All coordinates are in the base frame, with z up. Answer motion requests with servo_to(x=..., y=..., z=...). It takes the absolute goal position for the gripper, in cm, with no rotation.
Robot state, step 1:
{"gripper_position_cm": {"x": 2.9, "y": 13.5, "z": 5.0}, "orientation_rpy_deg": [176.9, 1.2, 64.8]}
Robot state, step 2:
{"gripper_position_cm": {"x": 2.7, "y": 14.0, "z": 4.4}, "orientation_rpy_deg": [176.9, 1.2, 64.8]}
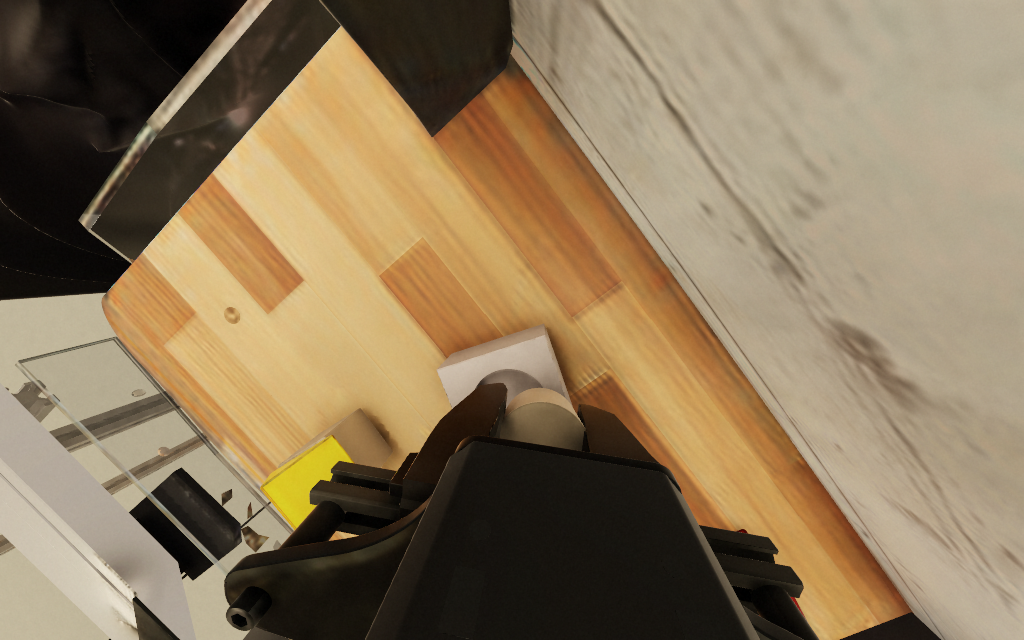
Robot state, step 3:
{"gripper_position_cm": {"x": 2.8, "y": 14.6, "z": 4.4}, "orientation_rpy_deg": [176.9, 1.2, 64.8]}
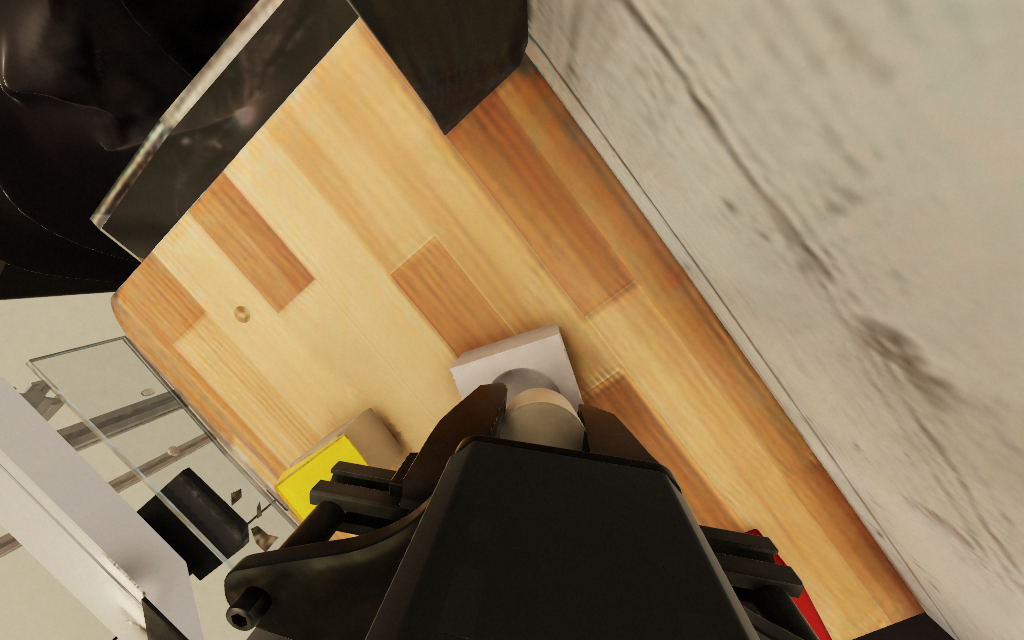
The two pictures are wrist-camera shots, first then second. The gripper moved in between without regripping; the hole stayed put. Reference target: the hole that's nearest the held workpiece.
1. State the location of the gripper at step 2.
{"x": 2.7, "y": 14.0, "z": 4.4}

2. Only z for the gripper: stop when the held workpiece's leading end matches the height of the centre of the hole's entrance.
servo_to(x=2.8, y=14.6, z=3.2)

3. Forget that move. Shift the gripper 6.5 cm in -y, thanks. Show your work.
Now at {"x": 2.8, "y": 14.6, "z": 4.4}
Move by {"x": 0.0, "y": -6.5, "z": 0.0}
x: 2.8 + 0.0 = 2.8
y: 14.6 - 6.5 = 8.1
z: 4.4 + 0.0 = 4.4
Final answer: servo_to(x=2.8, y=8.1, z=4.4)
